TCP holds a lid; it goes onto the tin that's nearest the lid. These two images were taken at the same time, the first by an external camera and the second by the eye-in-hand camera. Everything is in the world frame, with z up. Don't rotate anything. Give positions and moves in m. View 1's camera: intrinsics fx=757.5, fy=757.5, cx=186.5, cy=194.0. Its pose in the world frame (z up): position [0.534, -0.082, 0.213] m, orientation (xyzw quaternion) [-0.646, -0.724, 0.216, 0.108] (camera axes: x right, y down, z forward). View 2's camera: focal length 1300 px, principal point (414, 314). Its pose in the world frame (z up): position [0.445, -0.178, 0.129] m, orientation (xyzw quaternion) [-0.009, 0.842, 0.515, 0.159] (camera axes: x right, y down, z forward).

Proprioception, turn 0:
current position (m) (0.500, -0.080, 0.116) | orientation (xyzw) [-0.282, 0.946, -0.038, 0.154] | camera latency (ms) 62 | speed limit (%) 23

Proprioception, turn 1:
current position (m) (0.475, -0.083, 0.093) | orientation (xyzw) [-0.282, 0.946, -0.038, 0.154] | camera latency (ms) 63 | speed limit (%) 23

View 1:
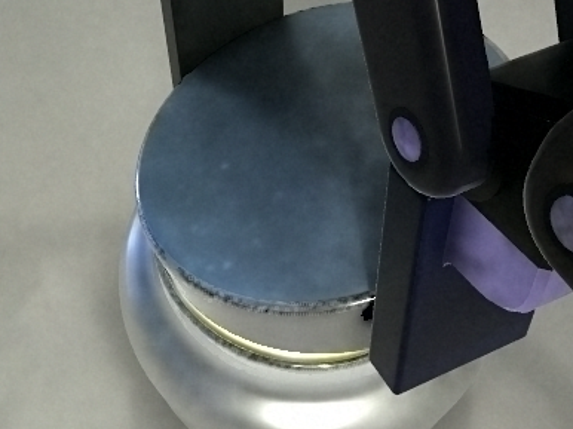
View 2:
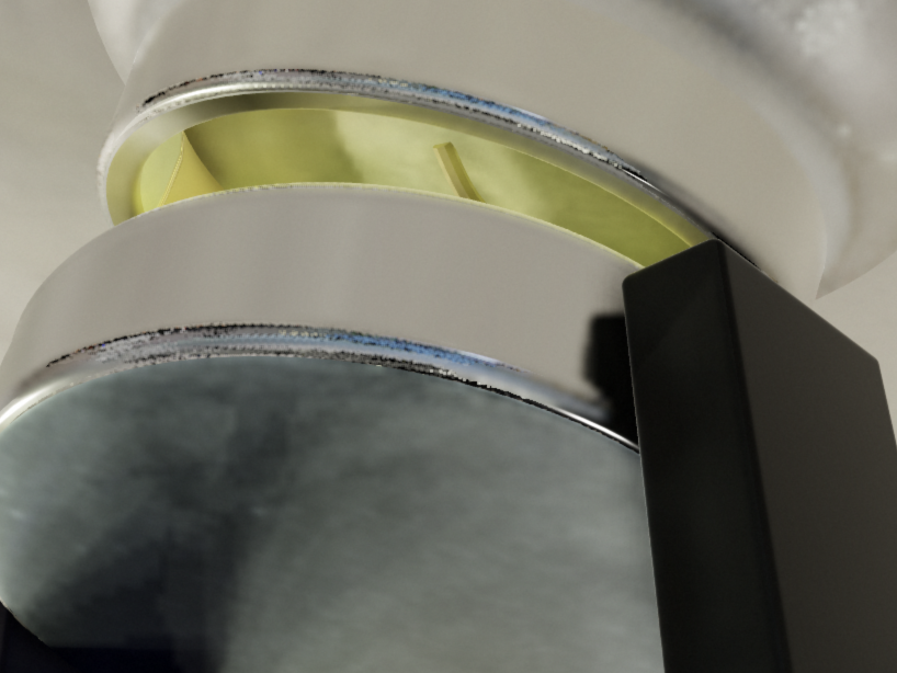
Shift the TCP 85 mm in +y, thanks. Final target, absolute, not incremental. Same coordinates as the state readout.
(0.475, 0.002, 0.093)

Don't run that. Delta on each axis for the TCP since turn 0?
(-0.025, -0.003, -0.023)
